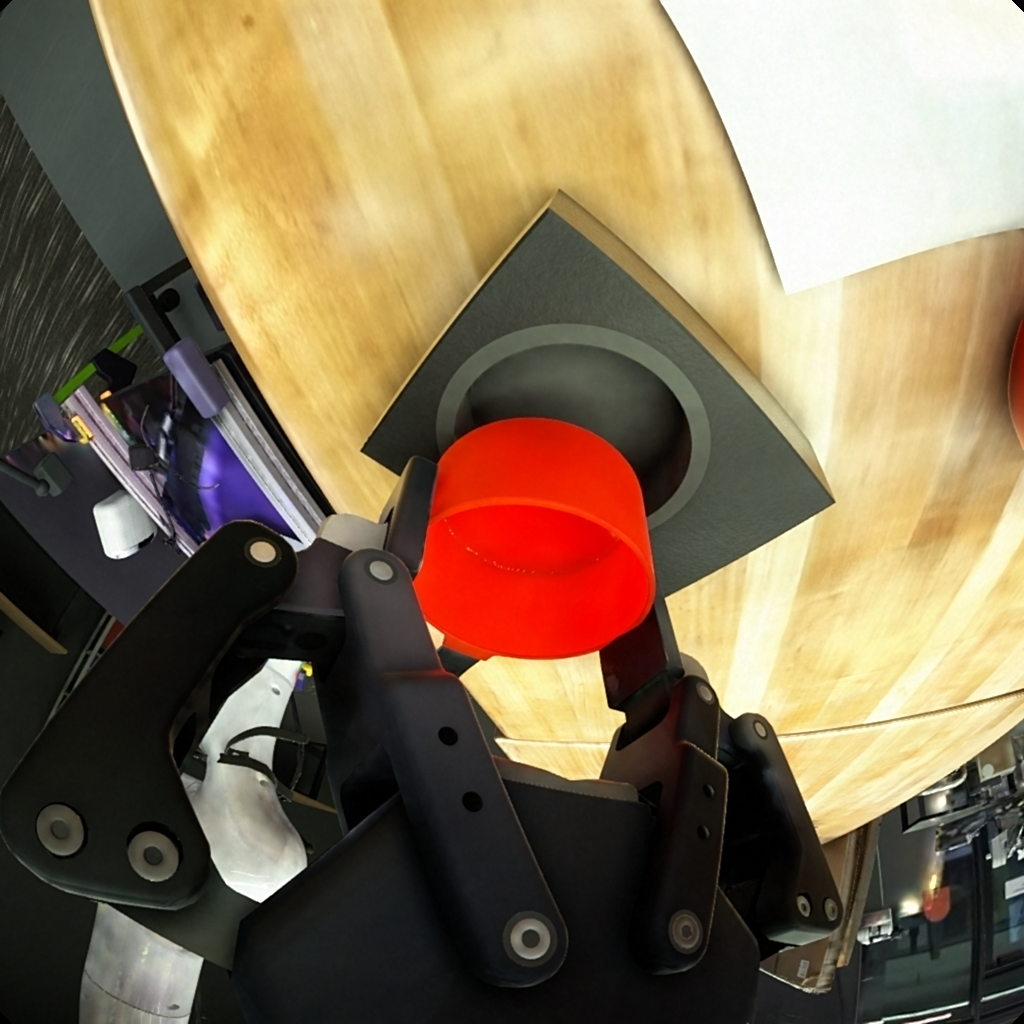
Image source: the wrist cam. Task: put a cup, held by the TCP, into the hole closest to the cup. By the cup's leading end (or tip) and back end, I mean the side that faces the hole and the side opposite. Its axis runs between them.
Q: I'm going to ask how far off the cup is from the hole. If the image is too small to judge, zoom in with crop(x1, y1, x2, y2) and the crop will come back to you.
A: crop(280, 190, 810, 720)
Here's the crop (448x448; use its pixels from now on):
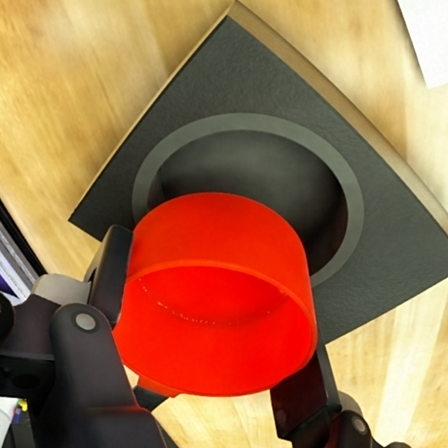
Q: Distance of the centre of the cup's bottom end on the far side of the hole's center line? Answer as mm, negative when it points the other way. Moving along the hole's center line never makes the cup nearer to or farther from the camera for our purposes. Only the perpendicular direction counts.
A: 15.6
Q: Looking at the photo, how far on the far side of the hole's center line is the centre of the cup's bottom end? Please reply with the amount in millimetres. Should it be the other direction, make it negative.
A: 15.6
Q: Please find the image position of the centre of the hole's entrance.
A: (246, 222)
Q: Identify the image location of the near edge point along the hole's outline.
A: (261, 131)
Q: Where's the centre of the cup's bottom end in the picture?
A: (216, 265)
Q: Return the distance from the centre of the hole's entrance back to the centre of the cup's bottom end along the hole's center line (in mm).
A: 5.9
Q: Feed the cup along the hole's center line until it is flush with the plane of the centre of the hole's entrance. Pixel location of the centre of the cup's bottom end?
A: (218, 253)
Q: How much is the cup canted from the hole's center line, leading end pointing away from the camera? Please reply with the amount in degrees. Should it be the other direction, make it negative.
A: 2
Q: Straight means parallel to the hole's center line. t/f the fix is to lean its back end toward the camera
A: false
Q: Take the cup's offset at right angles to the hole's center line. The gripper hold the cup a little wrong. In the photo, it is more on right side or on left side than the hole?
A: Left side
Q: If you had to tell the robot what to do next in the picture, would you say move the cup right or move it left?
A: I'd say move it right.
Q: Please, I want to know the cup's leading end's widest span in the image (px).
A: 175
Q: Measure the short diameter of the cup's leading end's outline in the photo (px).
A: 131
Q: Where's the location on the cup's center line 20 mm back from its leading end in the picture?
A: (210, 309)
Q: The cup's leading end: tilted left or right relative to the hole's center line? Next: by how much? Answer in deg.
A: 3 deg left
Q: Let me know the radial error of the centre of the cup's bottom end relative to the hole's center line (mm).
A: 17.4
